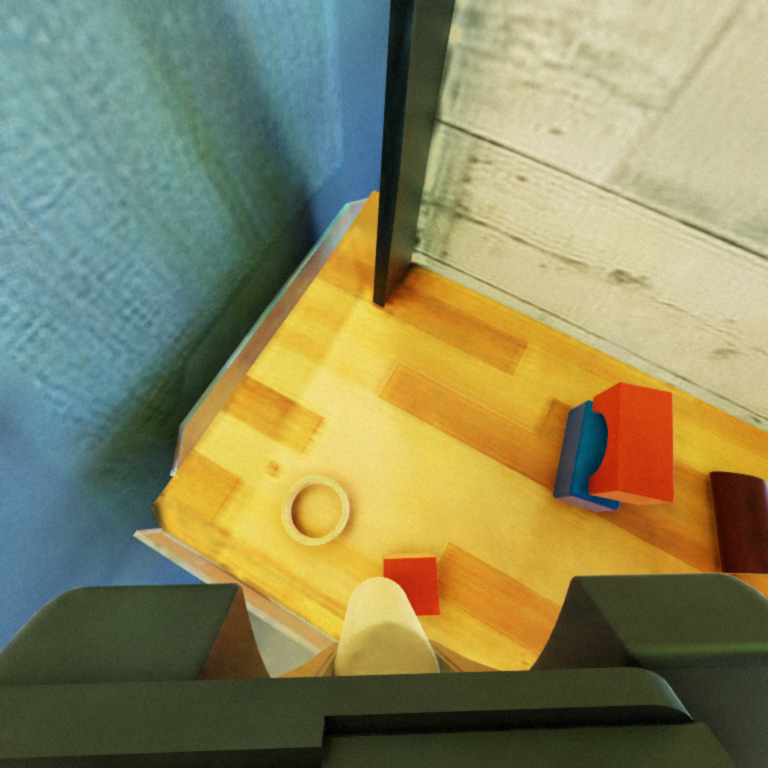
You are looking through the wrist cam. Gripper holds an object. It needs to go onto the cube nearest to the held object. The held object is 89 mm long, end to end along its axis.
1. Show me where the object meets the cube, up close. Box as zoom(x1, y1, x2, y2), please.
zoom(270, 520, 470, 720)
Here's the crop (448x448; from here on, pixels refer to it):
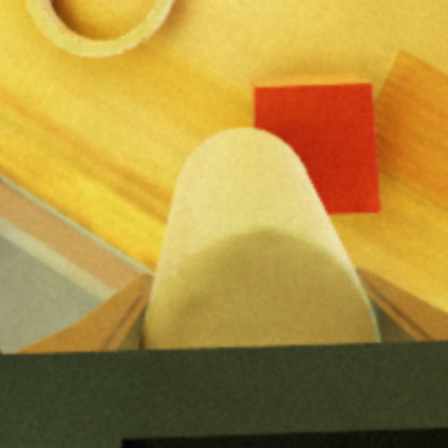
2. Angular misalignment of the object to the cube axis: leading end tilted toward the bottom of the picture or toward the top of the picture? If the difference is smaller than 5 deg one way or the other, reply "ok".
ok
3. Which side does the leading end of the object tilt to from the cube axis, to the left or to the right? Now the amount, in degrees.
left, 1 deg
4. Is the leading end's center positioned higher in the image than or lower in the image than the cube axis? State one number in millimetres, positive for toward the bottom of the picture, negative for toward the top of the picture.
7
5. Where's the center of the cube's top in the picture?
[316, 149]
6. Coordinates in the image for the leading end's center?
[243, 202]
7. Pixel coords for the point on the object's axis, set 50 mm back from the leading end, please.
[250, 271]
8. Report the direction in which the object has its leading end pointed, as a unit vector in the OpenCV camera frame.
[-0.04, 0.30, 0.95]
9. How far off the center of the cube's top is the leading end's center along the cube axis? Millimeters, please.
Unclear when looking along the axis: roughly 7 to 32 mm. A look from the side would help.
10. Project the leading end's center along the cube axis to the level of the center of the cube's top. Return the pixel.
[241, 181]
